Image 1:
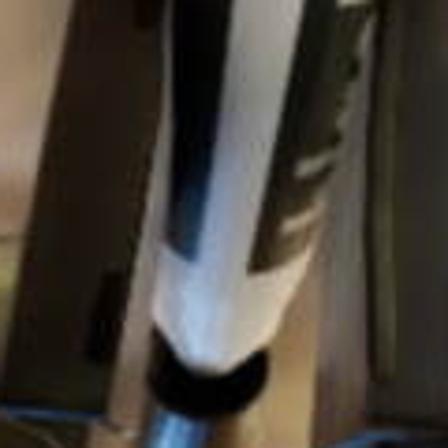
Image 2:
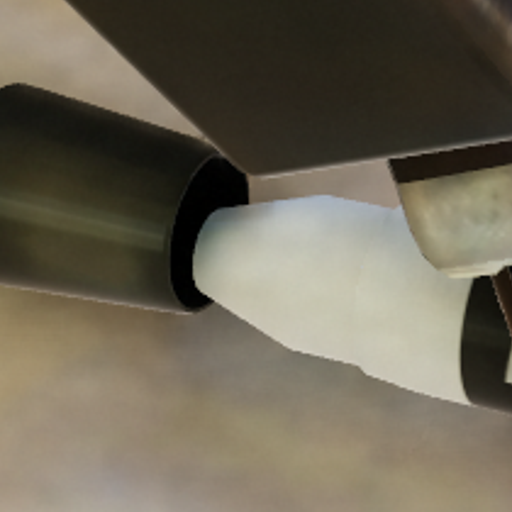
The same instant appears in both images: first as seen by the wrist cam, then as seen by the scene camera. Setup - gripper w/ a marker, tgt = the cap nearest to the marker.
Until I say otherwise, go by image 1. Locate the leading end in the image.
(209, 346)

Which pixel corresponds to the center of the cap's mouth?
(206, 361)

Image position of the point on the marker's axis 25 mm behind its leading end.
(231, 224)

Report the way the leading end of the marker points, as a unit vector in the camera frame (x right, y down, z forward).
[-0.07, 0.69, 0.72]

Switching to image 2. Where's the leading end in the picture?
(214, 251)

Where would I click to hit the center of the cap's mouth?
(209, 231)

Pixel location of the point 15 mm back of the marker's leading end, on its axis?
(360, 283)

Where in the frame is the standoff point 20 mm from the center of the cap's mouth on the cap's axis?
(405, 278)

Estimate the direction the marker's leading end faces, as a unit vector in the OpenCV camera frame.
[-0.91, -0.18, 0.37]

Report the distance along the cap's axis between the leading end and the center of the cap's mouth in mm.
0.5 mm

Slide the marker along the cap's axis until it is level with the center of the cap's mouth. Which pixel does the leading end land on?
(209, 249)

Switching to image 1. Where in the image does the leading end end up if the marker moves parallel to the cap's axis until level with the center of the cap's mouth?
(208, 348)

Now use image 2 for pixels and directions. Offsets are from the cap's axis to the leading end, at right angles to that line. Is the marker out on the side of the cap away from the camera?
Yes

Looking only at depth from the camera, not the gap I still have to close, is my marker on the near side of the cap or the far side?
It's on the far side.

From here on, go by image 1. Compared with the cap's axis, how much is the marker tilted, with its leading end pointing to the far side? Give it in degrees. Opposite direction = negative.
1
